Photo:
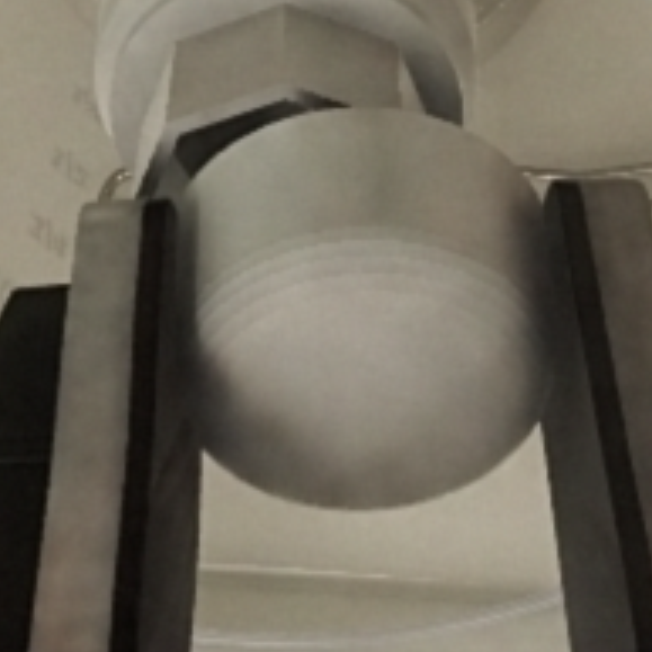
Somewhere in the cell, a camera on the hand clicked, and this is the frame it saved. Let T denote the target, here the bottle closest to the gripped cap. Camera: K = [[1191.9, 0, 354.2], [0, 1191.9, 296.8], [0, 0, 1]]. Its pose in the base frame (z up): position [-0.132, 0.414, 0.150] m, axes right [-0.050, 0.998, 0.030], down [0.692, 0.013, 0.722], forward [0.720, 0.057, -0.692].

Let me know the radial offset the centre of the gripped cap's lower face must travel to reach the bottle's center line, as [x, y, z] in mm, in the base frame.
[-1.7, -6.0, 0.0]
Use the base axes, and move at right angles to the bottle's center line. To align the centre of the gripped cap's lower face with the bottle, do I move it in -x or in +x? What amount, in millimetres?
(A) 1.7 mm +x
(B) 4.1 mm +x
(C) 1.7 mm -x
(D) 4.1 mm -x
C
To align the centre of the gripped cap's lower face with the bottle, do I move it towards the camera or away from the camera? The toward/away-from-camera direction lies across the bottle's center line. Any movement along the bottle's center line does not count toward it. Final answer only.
Towards
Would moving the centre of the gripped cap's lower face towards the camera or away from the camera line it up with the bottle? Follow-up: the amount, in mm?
Towards, 1.9 mm
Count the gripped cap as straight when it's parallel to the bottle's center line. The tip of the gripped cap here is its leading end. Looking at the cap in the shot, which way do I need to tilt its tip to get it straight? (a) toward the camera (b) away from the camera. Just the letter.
a
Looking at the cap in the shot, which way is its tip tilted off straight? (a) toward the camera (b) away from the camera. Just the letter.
b
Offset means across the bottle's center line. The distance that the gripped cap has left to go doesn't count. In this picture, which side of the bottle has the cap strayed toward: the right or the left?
It has strayed toward the right.
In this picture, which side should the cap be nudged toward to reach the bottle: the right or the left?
It should be nudged toward the left.
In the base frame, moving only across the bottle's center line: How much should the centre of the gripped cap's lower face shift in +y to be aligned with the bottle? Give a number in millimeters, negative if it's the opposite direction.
-6.0
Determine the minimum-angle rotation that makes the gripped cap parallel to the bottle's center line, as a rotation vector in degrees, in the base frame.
[0, 3, 0]
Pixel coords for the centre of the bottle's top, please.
[286, 211]
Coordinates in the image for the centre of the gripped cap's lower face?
[358, 269]
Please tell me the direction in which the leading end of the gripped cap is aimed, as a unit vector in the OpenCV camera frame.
[-0.03, -0.68, 0.73]
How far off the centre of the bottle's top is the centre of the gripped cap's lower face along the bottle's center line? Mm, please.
5.1 mm
